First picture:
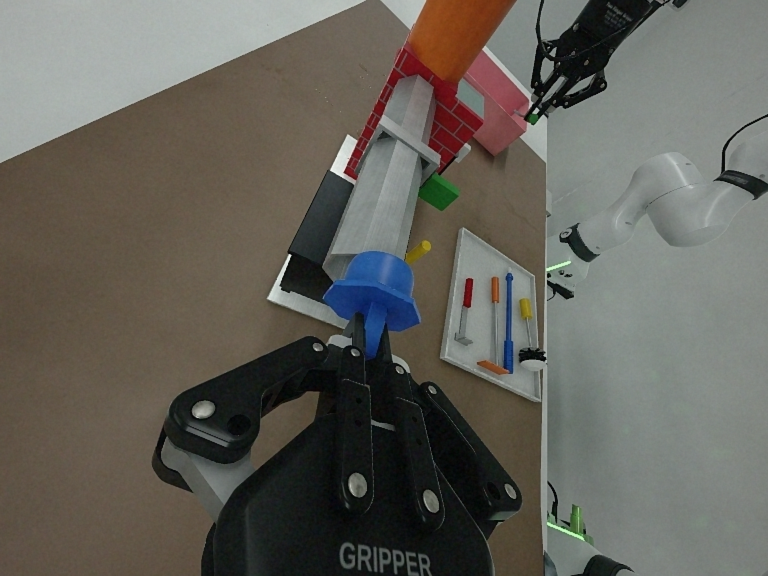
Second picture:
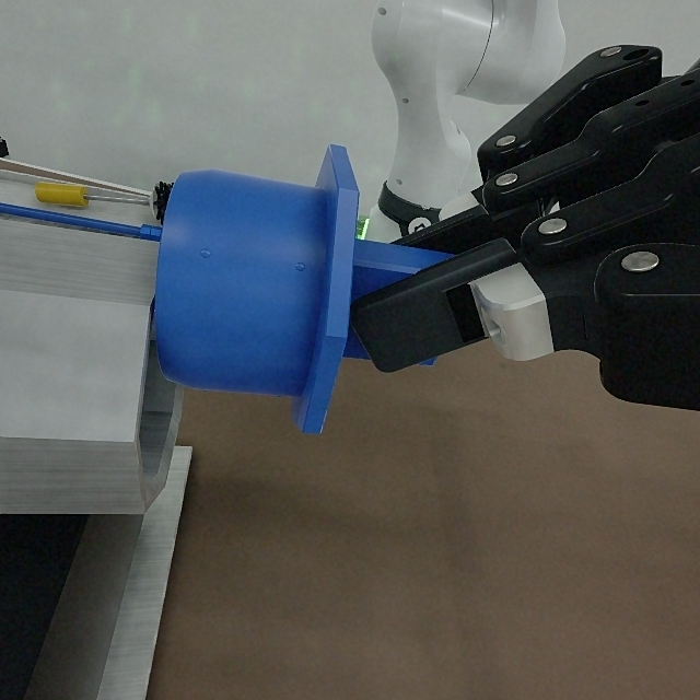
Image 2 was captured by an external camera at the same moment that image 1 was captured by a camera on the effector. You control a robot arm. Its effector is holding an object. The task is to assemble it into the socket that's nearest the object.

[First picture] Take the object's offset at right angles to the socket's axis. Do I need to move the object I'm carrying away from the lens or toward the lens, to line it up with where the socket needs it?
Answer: I need to move it away from the lens.
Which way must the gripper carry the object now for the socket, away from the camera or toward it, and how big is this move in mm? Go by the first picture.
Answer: Away from the camera, 18.9 mm.
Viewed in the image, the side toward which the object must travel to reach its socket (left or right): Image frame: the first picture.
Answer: Left
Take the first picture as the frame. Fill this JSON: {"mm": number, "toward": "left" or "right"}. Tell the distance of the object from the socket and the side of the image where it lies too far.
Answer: {"mm": 14.8, "toward": "right"}
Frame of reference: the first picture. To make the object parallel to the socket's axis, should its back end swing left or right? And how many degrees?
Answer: Right, 0.9 degrees
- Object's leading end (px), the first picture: (382, 271)
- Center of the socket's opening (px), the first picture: (360, 276)
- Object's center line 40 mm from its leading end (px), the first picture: (368, 320)
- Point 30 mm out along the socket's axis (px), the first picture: (350, 310)
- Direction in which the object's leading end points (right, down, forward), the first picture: [0.22, -0.84, 0.50]
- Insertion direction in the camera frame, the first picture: [0.21, -0.85, 0.48]
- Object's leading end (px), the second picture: (179, 279)
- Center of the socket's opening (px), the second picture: (170, 376)
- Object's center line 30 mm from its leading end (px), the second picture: (312, 295)
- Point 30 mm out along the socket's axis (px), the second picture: (294, 385)
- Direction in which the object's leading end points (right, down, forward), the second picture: [-0.97, -0.10, -0.21]
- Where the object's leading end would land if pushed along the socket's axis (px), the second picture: (174, 278)
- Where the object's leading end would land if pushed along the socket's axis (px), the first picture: (382, 269)
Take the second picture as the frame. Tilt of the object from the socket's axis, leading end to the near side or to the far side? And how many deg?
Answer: Far side, 1.2 degrees
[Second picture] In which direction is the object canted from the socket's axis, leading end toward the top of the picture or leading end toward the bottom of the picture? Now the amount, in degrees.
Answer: Up, 0.3 degrees
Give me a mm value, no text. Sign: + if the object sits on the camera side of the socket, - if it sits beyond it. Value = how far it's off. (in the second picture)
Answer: 7.6
